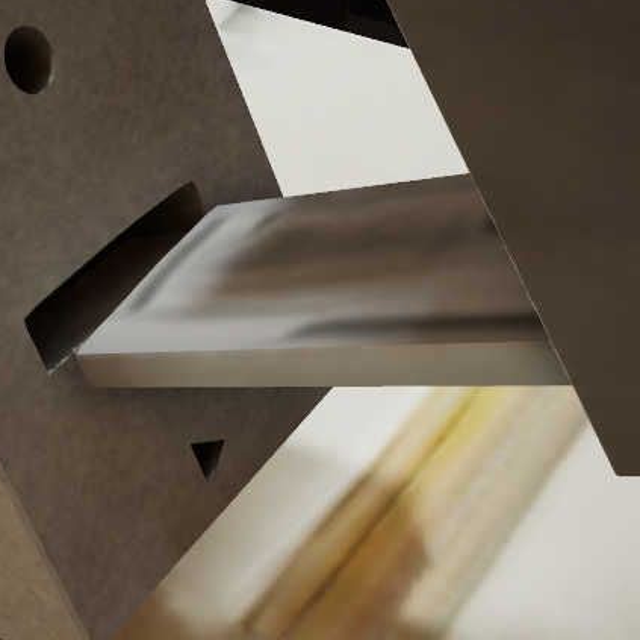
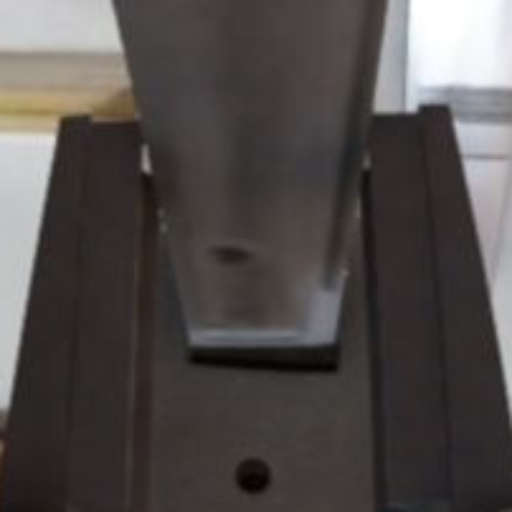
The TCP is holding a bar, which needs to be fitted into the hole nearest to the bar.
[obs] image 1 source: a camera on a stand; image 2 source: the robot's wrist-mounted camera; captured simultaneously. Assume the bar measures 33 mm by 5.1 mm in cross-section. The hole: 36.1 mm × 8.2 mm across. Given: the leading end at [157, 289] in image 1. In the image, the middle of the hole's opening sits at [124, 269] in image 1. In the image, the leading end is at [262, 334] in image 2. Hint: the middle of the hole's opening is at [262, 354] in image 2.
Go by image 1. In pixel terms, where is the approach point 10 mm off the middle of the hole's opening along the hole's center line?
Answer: [183, 263]
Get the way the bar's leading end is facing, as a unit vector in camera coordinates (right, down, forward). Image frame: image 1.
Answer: [-0.68, 0.04, 0.73]
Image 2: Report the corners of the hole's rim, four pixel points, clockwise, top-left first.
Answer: [187, 332], [341, 341], [340, 375], [183, 365]
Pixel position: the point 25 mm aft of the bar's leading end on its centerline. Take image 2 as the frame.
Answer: [260, 292]
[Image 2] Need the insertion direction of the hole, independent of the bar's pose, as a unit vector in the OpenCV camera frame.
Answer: [0.10, 0.42, 0.90]
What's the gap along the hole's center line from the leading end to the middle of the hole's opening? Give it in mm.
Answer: 3.6 mm
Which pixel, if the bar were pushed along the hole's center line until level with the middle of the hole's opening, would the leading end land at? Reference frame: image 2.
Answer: [262, 339]
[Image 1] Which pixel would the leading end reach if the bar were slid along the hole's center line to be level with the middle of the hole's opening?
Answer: [136, 291]
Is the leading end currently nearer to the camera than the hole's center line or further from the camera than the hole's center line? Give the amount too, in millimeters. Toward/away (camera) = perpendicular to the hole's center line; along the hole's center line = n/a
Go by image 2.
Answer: 3.5 mm further
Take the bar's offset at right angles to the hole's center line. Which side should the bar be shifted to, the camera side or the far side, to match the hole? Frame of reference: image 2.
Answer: The camera side, 3.5 mm.
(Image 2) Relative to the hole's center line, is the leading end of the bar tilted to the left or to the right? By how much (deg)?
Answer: 0 deg
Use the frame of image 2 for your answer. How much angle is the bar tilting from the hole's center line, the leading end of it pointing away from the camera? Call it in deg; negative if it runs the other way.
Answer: 0
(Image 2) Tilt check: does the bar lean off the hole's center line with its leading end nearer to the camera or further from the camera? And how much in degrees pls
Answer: 0 deg
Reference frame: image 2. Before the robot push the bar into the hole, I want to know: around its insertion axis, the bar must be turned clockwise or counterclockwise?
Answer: Clockwise
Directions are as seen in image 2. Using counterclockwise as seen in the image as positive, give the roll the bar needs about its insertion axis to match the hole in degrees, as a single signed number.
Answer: -5
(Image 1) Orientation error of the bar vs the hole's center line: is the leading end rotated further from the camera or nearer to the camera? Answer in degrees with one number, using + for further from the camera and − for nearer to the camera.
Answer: 0
